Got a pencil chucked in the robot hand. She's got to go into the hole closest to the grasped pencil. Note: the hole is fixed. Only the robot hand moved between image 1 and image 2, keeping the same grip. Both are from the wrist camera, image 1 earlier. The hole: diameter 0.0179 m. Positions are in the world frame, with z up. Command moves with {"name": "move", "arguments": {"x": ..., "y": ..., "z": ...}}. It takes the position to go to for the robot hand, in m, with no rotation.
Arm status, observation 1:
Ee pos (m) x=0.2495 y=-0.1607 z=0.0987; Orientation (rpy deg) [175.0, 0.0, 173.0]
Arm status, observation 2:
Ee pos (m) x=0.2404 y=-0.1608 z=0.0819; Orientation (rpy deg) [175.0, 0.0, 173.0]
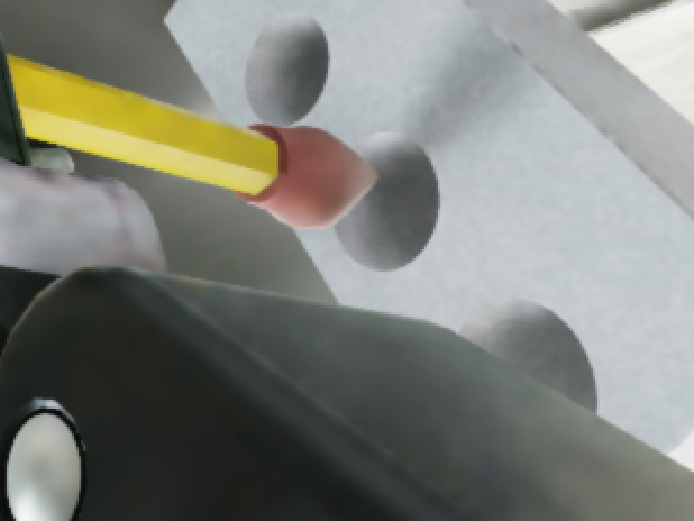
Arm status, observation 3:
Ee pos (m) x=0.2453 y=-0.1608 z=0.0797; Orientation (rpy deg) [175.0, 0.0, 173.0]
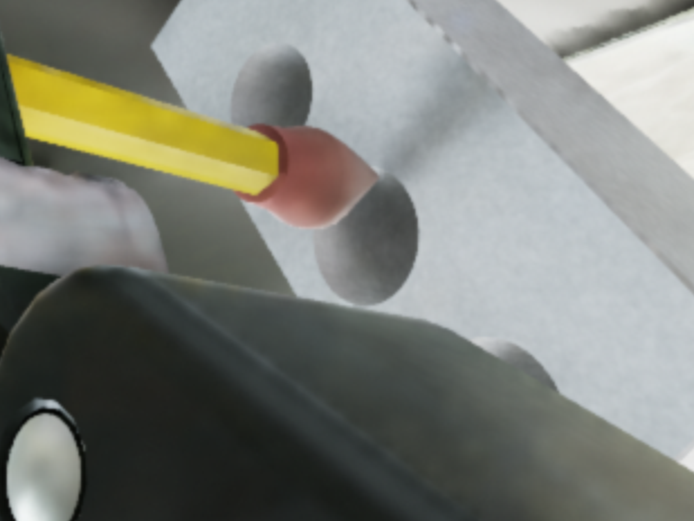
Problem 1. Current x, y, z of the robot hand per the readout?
x=0.2453 y=-0.1608 z=0.0797
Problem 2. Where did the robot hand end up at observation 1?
x=0.2495 y=-0.1607 z=0.0987
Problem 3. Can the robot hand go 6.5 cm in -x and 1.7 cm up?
{"name": "move", "arguments": {"x": 0.1803, "y": -0.1608, "z": 0.0967}}
